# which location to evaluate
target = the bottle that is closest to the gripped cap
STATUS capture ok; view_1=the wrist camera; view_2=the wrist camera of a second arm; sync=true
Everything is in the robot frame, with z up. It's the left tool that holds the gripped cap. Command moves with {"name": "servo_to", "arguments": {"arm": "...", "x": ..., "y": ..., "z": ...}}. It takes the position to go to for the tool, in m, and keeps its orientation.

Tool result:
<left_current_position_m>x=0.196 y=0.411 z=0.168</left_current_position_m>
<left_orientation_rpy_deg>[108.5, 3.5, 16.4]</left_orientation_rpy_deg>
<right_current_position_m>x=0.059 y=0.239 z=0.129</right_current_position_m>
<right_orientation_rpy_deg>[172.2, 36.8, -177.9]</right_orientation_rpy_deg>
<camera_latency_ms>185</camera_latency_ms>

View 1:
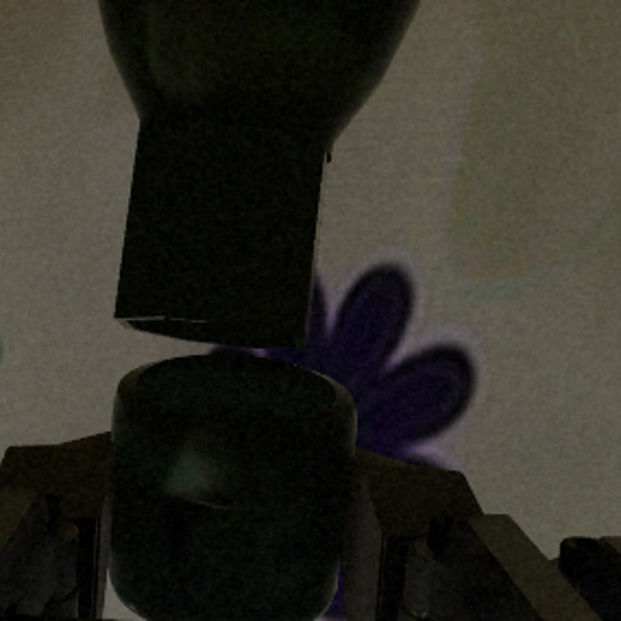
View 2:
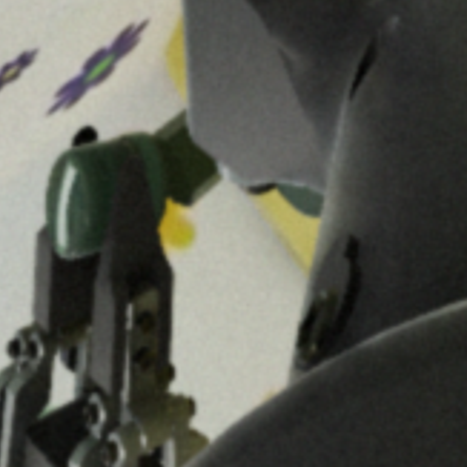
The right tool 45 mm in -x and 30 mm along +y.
{"name": "servo_to", "arguments": {"arm": "right", "x": 0.014, "y": 0.269, "z": 0.129}}
